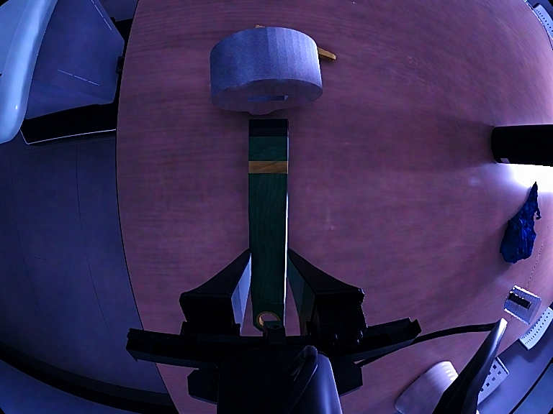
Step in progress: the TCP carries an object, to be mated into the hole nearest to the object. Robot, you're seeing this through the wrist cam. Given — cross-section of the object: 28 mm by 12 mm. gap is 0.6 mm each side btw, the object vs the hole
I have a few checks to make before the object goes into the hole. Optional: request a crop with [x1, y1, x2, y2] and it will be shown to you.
[150, 80, 380, 310]
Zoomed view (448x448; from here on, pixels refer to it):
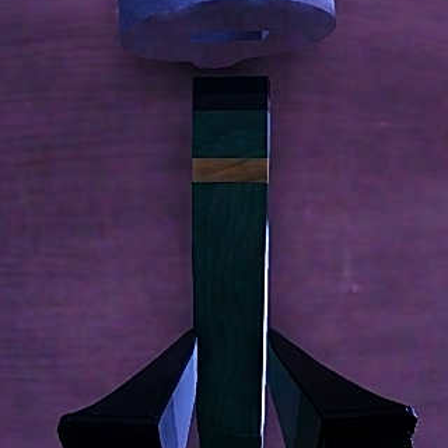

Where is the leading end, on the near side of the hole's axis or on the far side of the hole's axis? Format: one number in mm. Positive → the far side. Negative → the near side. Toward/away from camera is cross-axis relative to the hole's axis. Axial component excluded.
+0.7

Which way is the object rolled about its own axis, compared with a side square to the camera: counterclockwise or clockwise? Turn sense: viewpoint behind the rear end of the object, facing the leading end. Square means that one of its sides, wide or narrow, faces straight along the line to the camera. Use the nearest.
Counterclockwise

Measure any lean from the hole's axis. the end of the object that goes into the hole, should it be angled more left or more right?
left

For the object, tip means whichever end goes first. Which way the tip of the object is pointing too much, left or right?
It points too much to the right.

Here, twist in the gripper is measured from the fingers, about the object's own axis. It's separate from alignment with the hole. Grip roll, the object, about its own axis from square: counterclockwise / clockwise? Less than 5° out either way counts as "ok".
Counterclockwise

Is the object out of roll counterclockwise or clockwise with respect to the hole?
Counterclockwise

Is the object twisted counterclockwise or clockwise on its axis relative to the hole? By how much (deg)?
Counterclockwise, 16°
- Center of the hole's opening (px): [228, 36]
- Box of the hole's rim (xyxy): [189, 30, 270, 44]
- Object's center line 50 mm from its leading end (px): [230, 209]
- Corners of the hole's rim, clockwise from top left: [191, 34], [270, 30], [263, 40], [189, 44]
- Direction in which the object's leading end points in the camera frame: [0.01, -0.98, -0.19]

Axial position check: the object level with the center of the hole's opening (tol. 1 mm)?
No
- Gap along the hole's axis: 16.6 mm
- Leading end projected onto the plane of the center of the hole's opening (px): [228, 37]
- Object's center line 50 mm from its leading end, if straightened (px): [243, 208]
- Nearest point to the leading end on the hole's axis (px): [232, 78]
